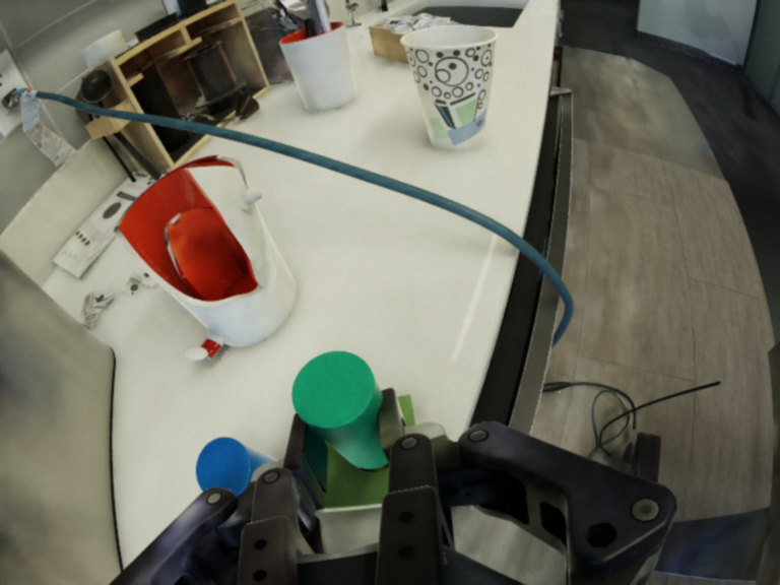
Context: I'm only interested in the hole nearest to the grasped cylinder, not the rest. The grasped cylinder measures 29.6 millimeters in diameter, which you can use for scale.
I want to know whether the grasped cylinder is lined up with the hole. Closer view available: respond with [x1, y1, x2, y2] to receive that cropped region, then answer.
[300, 340, 450, 490]
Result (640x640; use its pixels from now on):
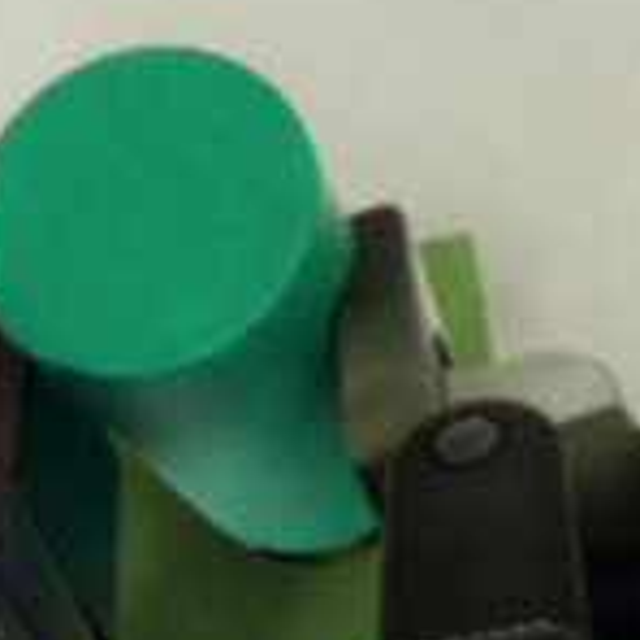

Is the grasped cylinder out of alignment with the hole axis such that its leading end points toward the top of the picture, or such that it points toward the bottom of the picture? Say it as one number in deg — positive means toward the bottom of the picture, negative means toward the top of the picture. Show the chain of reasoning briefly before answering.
Leading end at (303, 428)
50 mm back along its center line: (173, 255)
If it were straight, that would be at (177, 293)
The difference has a component of 39.1 px toward the top of the picture
At about 11.13 px/mm, that's 39.1 / 11.13 = 3.5 mm
Its tail end leans asin(3.5 / 50) = 4° that way, so its leading end points toward the bottom of the picture
Answer: +4

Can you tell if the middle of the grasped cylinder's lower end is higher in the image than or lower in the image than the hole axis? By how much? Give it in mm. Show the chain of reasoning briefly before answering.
Leading end at (303, 428), hole at (314, 437)
Gap along the axis ≈ 6.0 mm
Pushed straight in, it lands at (314, 439)
Its miss has a component of 2.3 px toward the bottom of the picture
Scale that way ≈ 8.22 px/mm
Offset = 2.3 / 8.22 = 0.3 mm
Answer: lower, 0.3 mm
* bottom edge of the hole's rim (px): (312, 564)
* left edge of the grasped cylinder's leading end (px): (177, 430)
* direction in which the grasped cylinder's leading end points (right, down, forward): [0.18, 0.64, 0.75]
